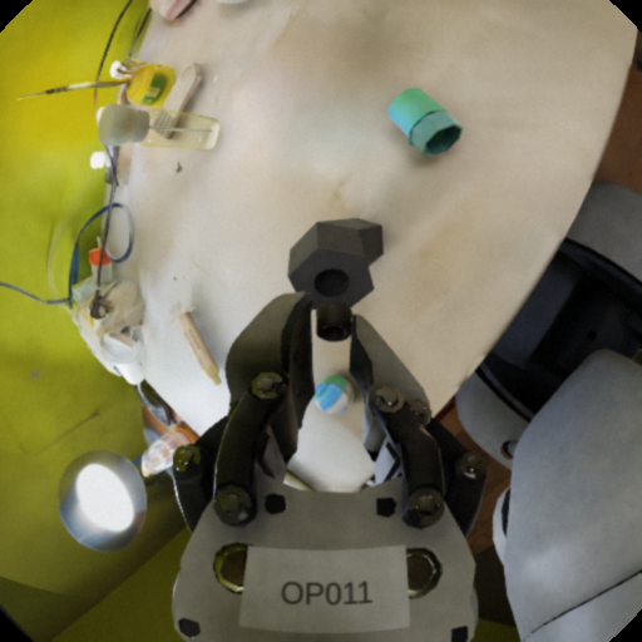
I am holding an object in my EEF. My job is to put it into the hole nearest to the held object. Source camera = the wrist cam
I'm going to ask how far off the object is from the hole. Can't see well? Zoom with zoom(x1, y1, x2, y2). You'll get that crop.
zoom(270, 240, 400, 370)
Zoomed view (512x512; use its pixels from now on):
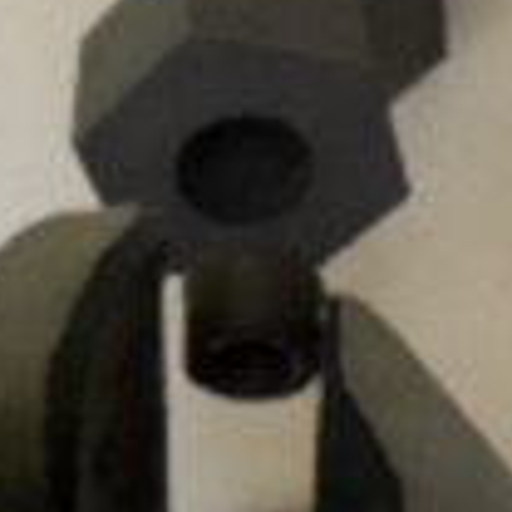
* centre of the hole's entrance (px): (245, 172)
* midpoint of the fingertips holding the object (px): (252, 301)
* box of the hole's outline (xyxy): [175, 115, 315, 226]
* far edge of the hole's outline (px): (250, 226)
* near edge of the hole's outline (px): (240, 115)
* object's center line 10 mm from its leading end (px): (250, 359)
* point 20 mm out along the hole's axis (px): (256, 287)
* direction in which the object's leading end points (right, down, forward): [0.05, -0.80, 0.60]
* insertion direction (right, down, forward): [-0.03, -0.71, 0.70]
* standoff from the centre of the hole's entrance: 14.8 mm
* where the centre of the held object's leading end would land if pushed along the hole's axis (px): (245, 204)
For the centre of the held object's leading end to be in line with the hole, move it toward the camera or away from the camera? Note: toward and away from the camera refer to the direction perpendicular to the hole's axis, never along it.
toward
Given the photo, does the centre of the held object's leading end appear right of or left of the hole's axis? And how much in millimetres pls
0.4 mm left
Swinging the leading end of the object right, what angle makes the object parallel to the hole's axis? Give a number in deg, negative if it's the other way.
-5
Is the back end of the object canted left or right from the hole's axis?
left
